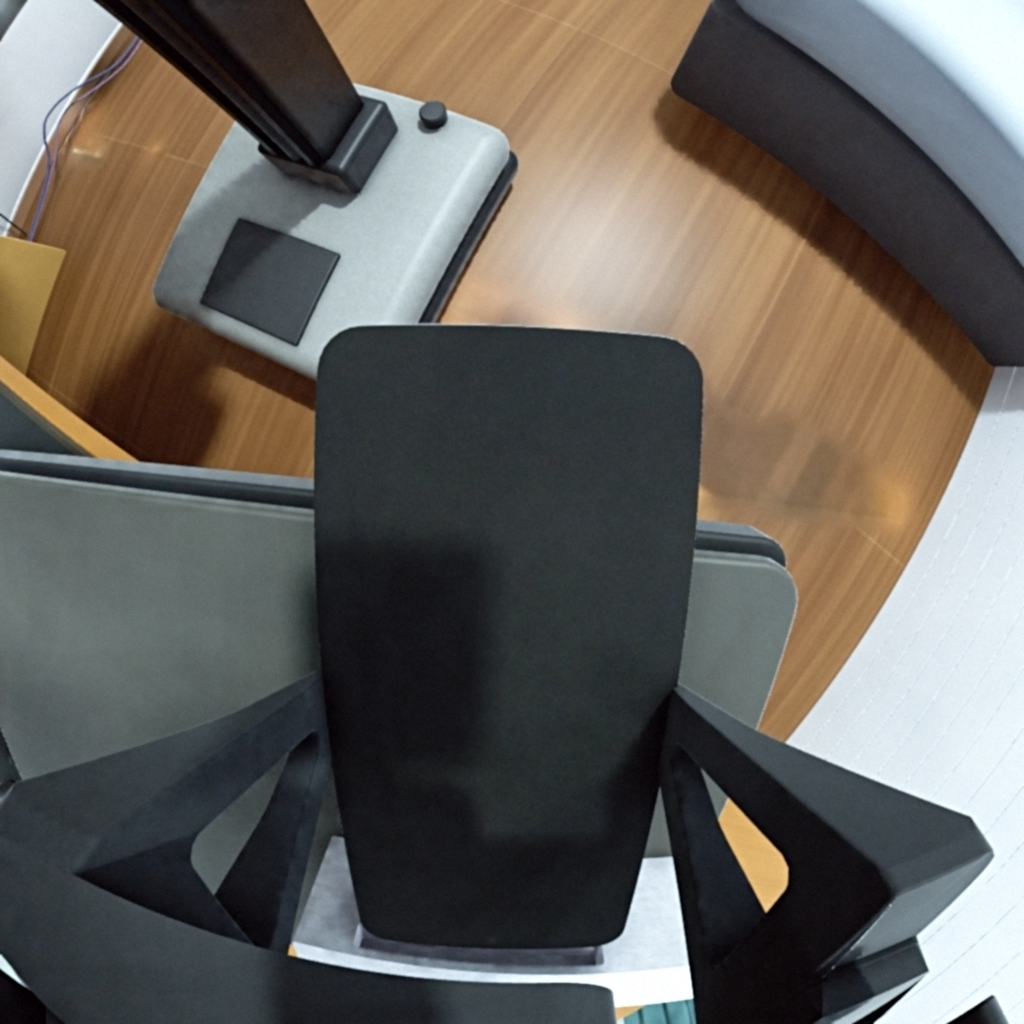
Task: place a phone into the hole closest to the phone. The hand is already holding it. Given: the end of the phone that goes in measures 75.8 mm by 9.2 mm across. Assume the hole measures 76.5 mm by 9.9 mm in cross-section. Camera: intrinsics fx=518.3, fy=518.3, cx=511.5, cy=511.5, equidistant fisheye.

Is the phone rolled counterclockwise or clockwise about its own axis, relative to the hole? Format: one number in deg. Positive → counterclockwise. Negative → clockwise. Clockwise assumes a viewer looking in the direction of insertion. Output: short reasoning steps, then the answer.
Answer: Across its leading end, its midline runs from (378, 929) to (605, 936)
Matched to the hole, that would run from (378, 928) to (606, 937)
So it's rolled about 0°
Answer: 0
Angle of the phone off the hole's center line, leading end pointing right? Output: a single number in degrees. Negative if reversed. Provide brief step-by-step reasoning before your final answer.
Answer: Leading end at (491, 939)
50 mm back along its center line: (495, 824)
If it were straight, that would be at (506, 838)
The difference has a component of 13.3 px left
At about 4.18 px/mm, that's 13.3 / 4.18 = 3.2 mm
Its rear end leans asin(3.2 / 50) = 4° that way, so its leading end points right
Answer: +4
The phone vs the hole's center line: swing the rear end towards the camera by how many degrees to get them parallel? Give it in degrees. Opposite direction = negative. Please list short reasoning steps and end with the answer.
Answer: Leading end at (491, 939)
50 mm back along its center line: (495, 824)
If it were straight, that would be at (506, 838)
The difference has a component of 13.6 px away from the camera
At about 2.9 px/mm, that's 13.6 / 2.9 = 4.7 mm
Its rear end leans asin(4.7 / 50) = 5° that way, so its leading end points towards the camera
Answer: +5
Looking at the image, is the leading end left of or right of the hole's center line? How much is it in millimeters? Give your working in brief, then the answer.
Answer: Leading end at (491, 939), hole at (479, 950)
Gap along the axis ≈ 8.0 mm
Pushed straight in, it lands at (490, 950)
Its miss has a component of 10.4 px right
Scale that way ≈ 3.29 px/mm
Offset = 10.4 / 3.29 = 3.2 mm
Answer: Right, 3.2 mm
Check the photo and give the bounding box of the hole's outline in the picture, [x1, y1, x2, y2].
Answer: [352, 922, 604, 965]
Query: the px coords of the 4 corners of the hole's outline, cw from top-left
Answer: (358, 922), (601, 940), (604, 965), (352, 946)
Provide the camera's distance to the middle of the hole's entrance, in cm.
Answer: 17.8 cm
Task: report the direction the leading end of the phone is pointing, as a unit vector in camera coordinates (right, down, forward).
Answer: [-0.04, 0.99, 0.12]
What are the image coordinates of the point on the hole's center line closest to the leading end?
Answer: (481, 939)
